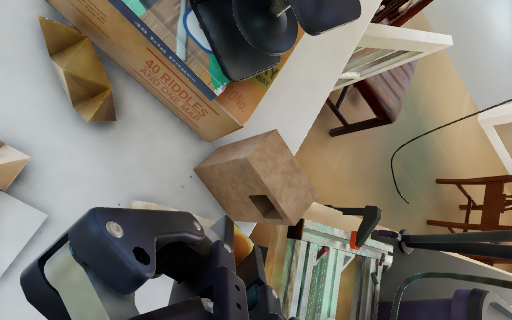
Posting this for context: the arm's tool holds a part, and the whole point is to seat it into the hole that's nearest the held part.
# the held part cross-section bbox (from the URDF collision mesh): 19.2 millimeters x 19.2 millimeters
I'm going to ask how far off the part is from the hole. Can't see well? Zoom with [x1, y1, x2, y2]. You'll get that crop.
[230, 160, 330, 260]
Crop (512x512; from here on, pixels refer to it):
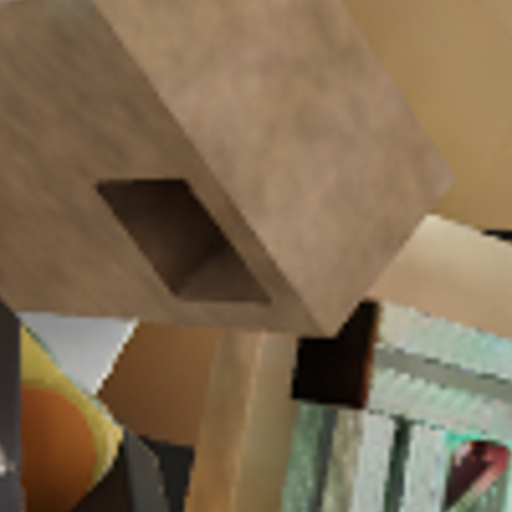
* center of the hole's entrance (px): [180, 241]
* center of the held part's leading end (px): [67, 371]
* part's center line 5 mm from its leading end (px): [35, 402]
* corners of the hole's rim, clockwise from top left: [90, 181], [185, 177], [275, 305], [175, 299]
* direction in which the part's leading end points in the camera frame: [0.72, -0.68, 0.14]
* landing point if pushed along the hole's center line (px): [193, 228]
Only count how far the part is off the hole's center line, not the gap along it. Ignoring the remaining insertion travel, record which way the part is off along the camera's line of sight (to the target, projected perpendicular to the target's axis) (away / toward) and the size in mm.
Toward, 5.3 mm
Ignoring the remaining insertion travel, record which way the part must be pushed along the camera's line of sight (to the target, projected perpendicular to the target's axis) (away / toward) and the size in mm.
Away, 5.3 mm
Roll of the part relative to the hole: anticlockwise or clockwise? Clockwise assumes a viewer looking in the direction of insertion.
anticlockwise
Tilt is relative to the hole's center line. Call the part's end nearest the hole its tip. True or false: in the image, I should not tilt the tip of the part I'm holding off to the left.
False
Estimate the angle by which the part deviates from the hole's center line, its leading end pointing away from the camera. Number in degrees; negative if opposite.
-23
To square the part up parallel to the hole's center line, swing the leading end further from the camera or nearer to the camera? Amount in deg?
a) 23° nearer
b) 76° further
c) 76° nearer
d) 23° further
d
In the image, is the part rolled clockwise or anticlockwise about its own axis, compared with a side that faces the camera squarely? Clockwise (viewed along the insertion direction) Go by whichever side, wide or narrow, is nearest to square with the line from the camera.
clockwise
